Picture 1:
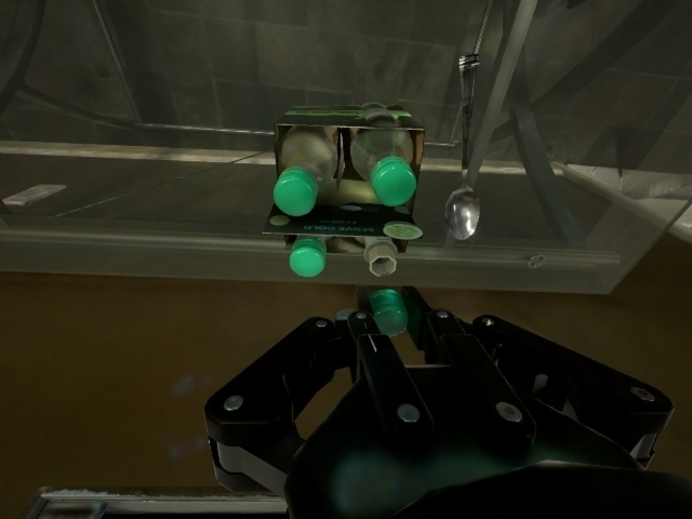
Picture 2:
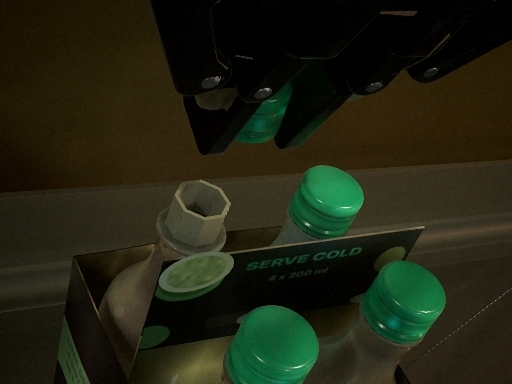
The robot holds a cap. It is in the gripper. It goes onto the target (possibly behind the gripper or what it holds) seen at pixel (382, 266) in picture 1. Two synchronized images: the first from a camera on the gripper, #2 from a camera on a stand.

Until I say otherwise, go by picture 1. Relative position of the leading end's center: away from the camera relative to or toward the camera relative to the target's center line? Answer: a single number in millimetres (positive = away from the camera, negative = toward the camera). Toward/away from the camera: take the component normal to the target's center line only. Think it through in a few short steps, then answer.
Picture 1: leading end at [383, 303], target at [382, 266]
Picture 2: leading end at [241, 118], target at [203, 199]
Let g be the gap along the axis, d the offset away from picture 1's camera, and s the offset to the right in picture 1
s ≈ -4.0 mm
In picture 1 it looks 22.8 mm out along the axis: 0.64 g + 0.77 d + 0.01 s = 22.8
In picture 2 it looks 2.3 mm across the axis (right is positive): -0.77 d - 0.63 s = 2.3
Solving: g = 35.3 mm, d = 0.3 mm
So: +0.3

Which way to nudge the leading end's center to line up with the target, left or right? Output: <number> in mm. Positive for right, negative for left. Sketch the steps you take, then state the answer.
Leading end at [383, 303], target at [382, 266]
Gap along the axis ≈ 35.4 mm
Pushed straight on, it lands at [377, 267]
Its miss has a component of 5.6 px left
Scale that way ≈ 1.38 px/mm
Offset = 5.6 / 1.38 = 4.1 mm
So: +4.1
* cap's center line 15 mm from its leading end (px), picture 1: [387, 322]
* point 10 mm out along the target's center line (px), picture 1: [384, 275]
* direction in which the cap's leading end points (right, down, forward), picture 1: [-0.04, -0.61, 0.79]
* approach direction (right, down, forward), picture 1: [-0.01, -0.61, 0.79]
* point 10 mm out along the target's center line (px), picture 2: [210, 178]
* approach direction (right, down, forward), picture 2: [-0.31, 0.71, 0.63]
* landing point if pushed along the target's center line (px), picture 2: [211, 195]

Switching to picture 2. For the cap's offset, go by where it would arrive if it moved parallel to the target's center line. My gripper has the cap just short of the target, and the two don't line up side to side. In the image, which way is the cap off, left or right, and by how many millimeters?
Right, 2.3 mm

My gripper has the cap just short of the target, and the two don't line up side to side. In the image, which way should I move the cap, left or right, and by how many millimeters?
Left, 2.3 mm
